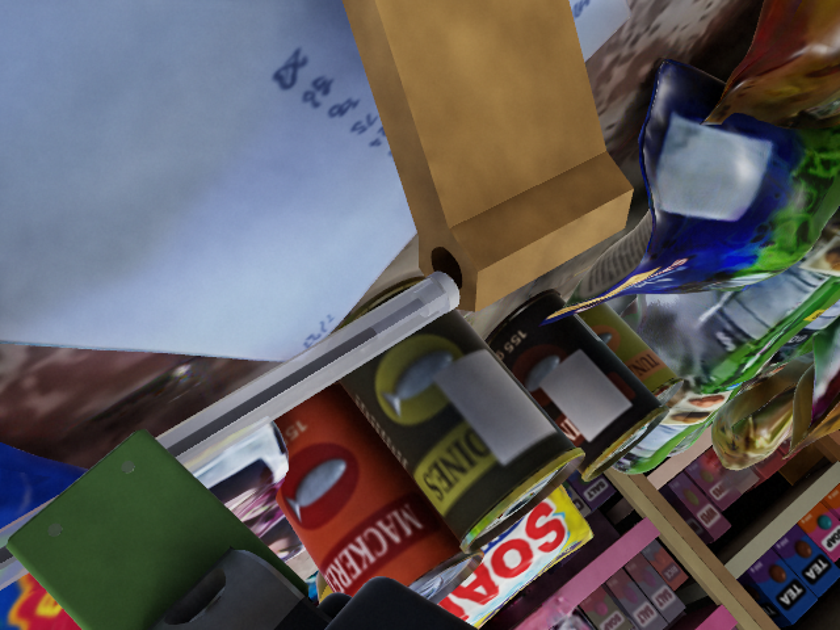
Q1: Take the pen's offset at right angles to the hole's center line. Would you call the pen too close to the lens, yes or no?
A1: Yes

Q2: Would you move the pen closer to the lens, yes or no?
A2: No

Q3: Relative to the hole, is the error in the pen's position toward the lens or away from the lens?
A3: Toward the lens

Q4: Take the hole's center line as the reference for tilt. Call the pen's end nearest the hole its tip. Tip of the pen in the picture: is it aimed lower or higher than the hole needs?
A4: higher

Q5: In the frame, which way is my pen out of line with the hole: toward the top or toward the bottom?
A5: bottom
